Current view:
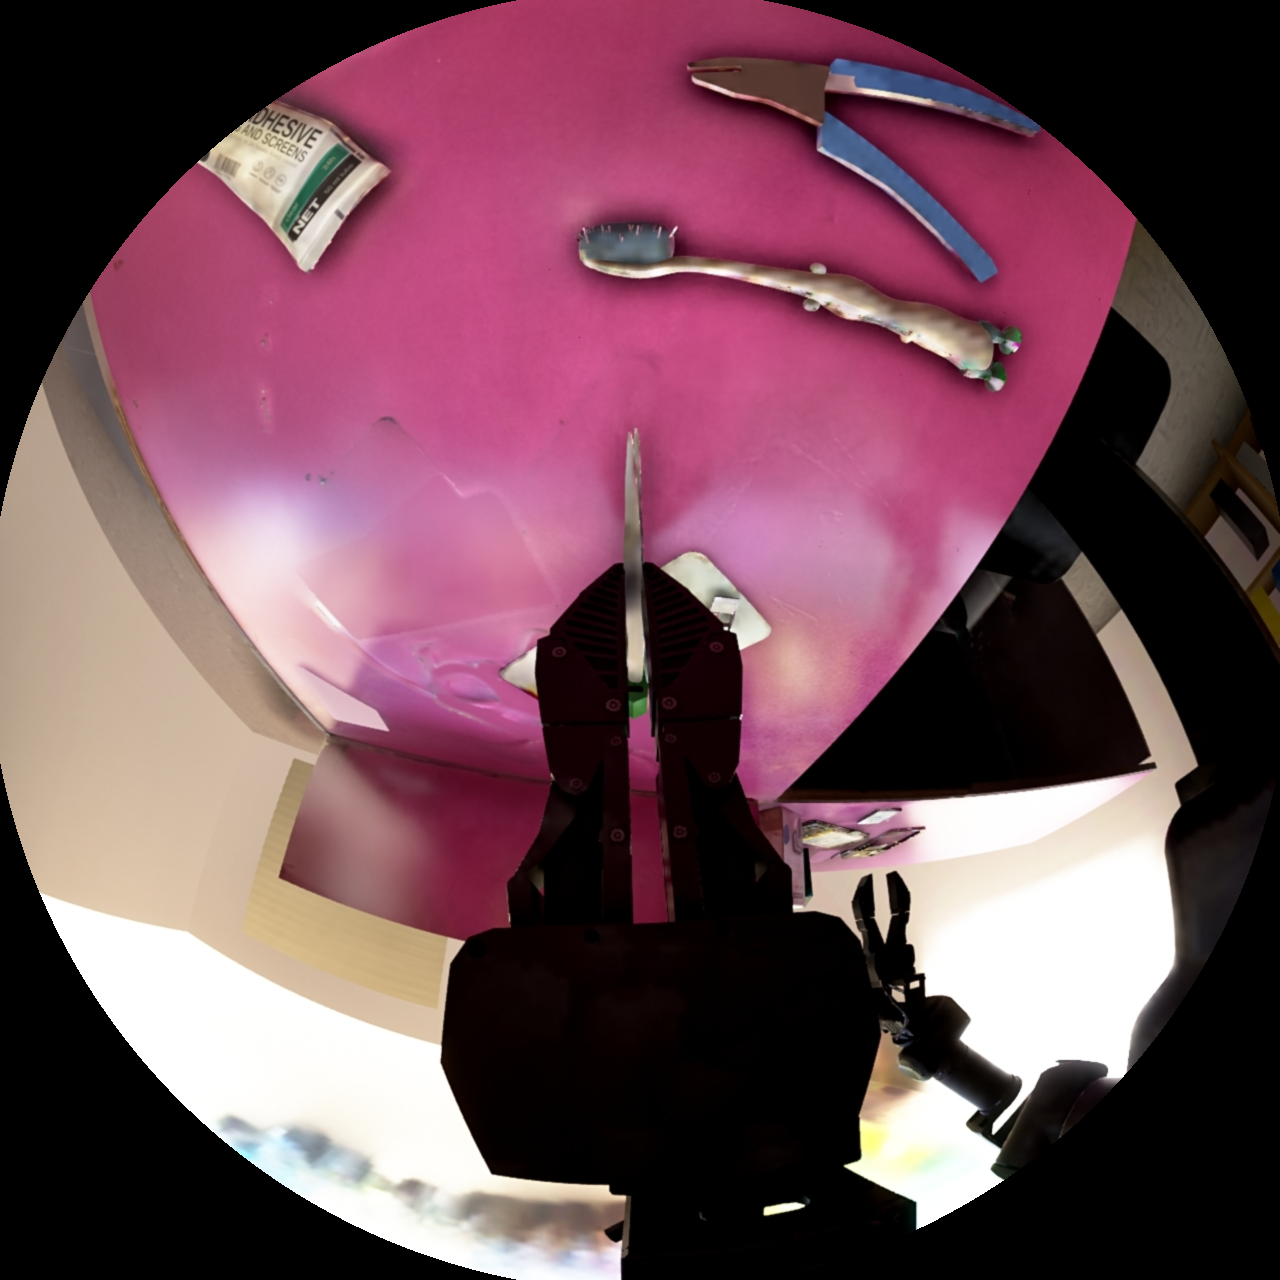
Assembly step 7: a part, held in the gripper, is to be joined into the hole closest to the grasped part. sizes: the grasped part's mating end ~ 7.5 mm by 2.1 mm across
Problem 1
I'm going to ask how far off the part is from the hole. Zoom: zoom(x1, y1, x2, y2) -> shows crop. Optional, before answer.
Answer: zoom(580, 610, 680, 710)
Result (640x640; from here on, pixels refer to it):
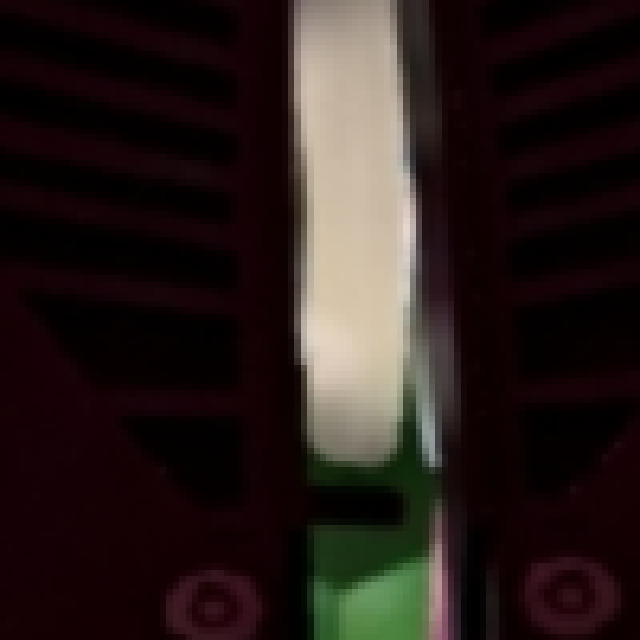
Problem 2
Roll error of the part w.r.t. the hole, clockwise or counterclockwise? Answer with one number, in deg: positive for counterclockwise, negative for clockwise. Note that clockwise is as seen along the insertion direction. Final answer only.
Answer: -4
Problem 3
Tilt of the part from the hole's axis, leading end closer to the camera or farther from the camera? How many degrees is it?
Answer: 0°
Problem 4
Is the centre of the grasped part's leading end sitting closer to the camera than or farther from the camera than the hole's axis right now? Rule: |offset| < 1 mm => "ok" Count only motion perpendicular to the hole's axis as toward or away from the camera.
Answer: Farther
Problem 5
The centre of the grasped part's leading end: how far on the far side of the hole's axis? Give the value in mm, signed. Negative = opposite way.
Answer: 4.1
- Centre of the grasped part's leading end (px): [353, 453]
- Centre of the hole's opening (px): [347, 505]
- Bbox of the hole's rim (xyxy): [290, 483, 403, 527]
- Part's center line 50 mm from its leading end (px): [351, 39]
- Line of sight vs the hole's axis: 33°
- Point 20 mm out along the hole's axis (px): [345, 360]
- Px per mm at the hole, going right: 12.3
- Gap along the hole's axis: 1.5 mm
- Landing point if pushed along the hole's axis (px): [353, 464]
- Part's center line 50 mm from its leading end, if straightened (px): [352, 40]
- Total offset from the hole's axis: 4.1 mm
